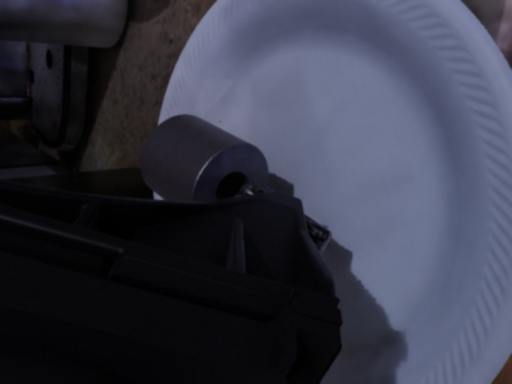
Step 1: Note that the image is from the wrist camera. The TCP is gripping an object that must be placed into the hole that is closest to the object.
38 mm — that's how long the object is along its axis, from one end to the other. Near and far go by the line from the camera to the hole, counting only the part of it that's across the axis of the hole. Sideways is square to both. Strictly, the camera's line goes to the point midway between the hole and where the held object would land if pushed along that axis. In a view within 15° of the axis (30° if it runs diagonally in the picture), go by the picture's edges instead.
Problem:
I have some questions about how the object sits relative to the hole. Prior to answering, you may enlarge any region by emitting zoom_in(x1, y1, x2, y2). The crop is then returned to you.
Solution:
zoom_in(170, 120, 340, 290)
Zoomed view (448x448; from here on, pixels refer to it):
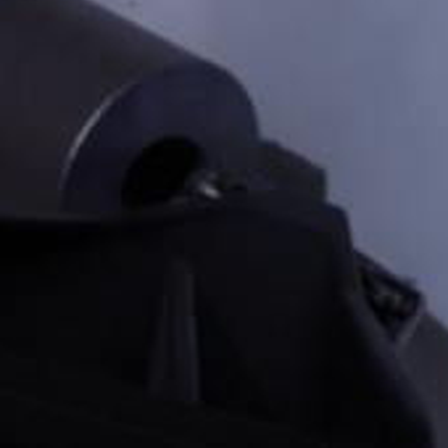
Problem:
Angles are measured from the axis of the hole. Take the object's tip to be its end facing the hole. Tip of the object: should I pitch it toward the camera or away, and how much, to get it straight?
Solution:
Away, 22.7°
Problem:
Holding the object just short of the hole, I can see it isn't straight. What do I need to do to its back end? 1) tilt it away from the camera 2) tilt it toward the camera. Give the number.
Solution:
2
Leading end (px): [189, 201]
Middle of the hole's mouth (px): [165, 184]
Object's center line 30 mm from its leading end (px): [354, 309]
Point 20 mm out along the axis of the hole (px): [251, 239]
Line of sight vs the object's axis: 71.3°
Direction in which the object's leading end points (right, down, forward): [-0.80, -0.51, 0.30]
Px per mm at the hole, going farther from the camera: 4.4
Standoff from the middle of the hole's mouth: 6.1 mm
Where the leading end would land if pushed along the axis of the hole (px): [164, 185]
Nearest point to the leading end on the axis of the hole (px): [190, 200]
